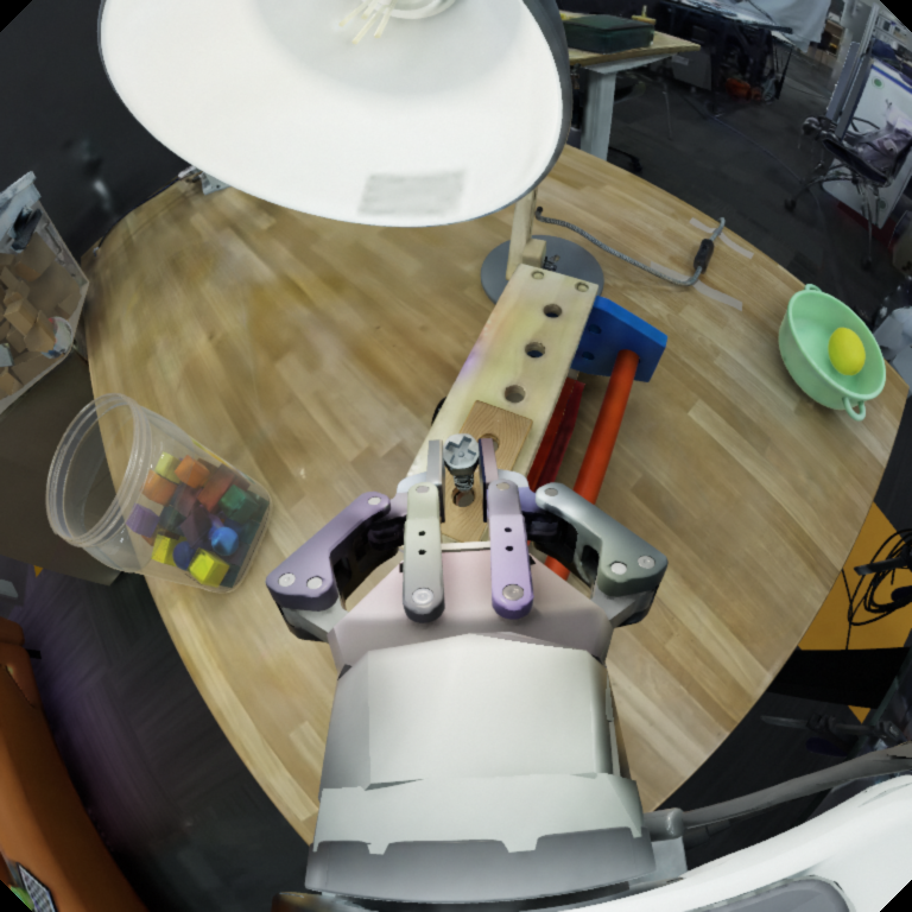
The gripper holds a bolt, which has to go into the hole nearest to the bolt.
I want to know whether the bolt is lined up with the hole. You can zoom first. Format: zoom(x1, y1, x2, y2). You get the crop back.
zoom(400, 410, 520, 530)
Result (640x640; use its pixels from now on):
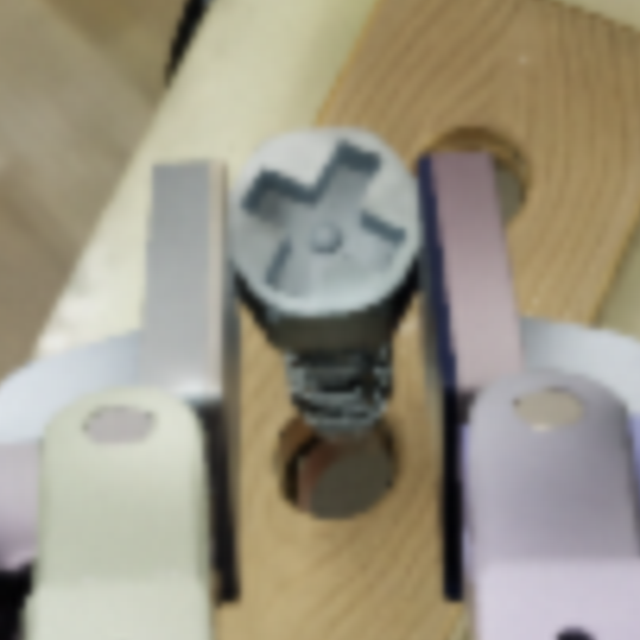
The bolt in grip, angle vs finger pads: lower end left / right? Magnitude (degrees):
1 deg right
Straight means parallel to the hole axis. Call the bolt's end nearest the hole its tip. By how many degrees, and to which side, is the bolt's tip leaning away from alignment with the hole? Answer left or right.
4 degrees, left
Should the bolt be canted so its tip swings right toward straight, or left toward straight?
Right
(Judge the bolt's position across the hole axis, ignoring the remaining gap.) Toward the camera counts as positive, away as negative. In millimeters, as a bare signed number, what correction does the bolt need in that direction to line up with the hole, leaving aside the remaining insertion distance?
4.4
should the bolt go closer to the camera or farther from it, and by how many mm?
closer to the camera, 4.4 mm
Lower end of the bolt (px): (344, 408)
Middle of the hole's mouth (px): (334, 461)
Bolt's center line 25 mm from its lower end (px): (335, 325)
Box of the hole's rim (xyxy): [273, 403, 395, 520]
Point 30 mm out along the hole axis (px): (302, 371)
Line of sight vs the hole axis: 18 deg
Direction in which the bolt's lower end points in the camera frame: [0.06, 0.40, 0.92]
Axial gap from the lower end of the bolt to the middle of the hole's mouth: 3.1 mm
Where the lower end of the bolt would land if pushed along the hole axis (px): (347, 417)
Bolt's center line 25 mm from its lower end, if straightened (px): (319, 329)
